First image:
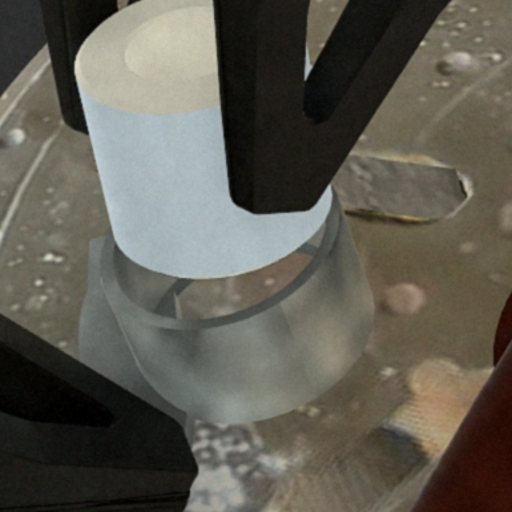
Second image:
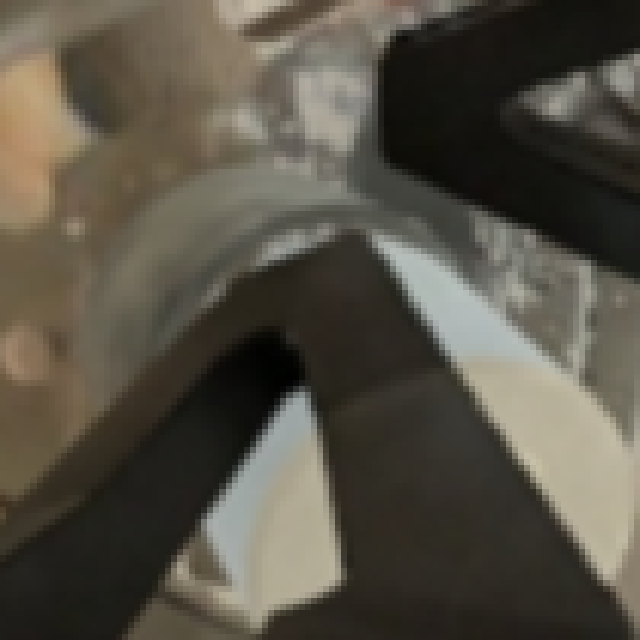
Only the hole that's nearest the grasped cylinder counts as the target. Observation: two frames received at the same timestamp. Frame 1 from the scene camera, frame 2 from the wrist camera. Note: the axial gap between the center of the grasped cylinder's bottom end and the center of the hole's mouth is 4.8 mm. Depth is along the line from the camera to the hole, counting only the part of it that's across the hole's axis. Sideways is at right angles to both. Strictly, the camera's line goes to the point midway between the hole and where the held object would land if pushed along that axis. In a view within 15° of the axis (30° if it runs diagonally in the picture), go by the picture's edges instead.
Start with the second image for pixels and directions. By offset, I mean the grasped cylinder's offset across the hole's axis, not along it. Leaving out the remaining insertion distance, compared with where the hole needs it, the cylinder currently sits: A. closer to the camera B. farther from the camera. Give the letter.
A

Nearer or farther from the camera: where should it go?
farther

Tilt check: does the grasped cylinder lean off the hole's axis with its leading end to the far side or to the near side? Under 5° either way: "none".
none

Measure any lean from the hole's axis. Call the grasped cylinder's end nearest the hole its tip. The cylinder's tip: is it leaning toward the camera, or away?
away

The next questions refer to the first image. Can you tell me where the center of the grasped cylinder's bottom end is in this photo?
(223, 216)

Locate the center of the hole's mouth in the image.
(218, 236)

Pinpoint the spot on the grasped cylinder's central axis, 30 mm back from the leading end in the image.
(190, 54)

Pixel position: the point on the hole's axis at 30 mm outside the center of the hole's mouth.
(163, 97)

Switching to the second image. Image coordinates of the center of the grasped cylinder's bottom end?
(329, 391)

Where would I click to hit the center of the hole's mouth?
(326, 387)

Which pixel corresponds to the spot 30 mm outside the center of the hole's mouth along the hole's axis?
(478, 486)

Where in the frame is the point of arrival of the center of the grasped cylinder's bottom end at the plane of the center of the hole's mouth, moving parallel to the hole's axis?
(309, 378)

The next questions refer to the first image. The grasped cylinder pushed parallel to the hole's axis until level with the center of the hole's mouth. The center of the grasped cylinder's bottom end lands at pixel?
(231, 238)
